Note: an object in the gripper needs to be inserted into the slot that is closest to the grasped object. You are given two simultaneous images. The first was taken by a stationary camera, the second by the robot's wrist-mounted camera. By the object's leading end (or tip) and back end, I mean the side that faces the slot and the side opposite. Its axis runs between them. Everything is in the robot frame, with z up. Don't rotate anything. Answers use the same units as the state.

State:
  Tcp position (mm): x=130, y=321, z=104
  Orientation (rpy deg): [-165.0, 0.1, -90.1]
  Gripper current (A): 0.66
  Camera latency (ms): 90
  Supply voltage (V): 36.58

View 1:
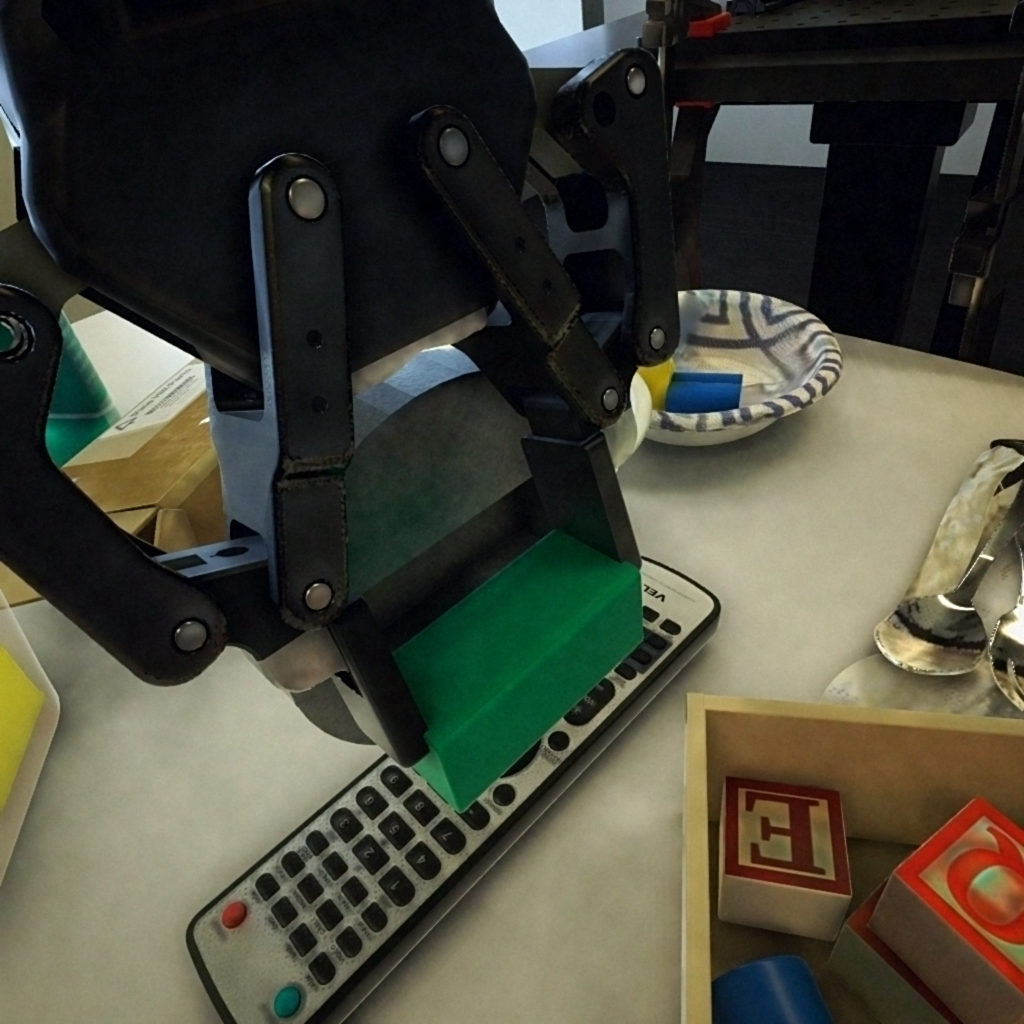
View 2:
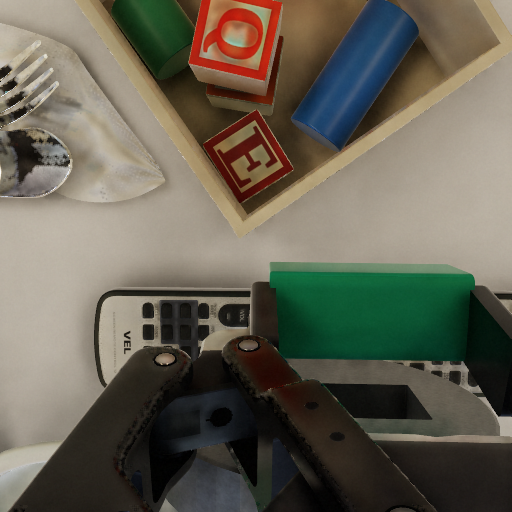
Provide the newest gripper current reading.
0.66 A
